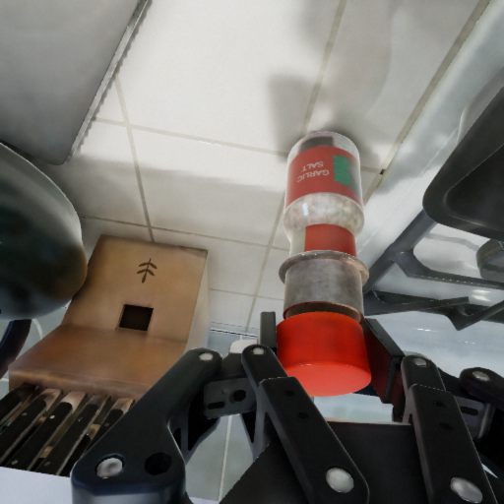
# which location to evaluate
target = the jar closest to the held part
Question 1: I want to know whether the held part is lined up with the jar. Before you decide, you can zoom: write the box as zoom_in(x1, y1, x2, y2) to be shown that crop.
zoom_in(250, 280, 410, 440)
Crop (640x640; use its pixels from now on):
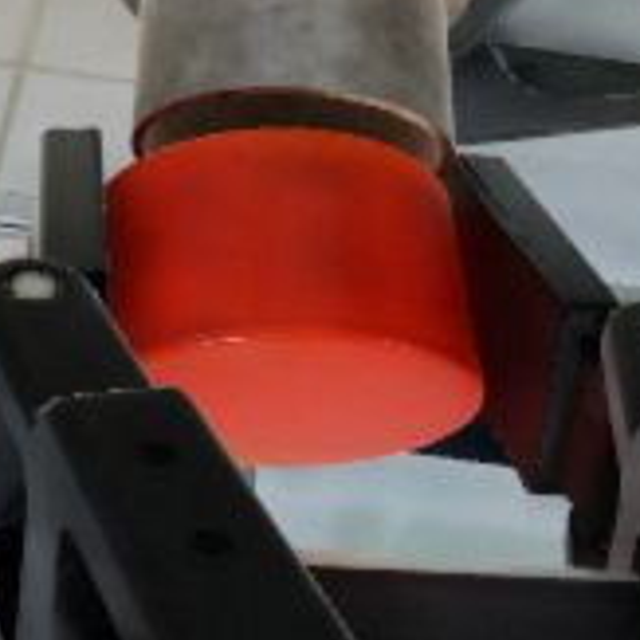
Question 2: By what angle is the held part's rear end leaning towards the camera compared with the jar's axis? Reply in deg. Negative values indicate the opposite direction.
6
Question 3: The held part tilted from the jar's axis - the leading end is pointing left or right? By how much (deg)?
5 degrees left
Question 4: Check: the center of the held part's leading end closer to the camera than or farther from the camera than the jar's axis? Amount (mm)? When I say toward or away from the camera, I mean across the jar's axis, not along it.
8 mm farther
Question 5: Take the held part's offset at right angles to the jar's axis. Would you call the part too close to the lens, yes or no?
No
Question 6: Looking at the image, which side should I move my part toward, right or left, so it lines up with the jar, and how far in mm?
Right, 3 mm
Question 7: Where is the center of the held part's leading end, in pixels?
(267, 214)
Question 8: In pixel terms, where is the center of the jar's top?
(289, 155)
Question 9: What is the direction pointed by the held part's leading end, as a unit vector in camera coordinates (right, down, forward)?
[0.04, -0.77, 0.64]
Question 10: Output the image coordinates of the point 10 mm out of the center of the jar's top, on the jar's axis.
(289, 237)
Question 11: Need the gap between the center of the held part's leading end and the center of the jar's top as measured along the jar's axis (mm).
5
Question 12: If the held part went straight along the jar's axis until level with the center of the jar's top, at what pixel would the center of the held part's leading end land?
(267, 178)
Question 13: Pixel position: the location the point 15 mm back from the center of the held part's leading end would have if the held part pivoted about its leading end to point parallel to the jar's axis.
(266, 339)
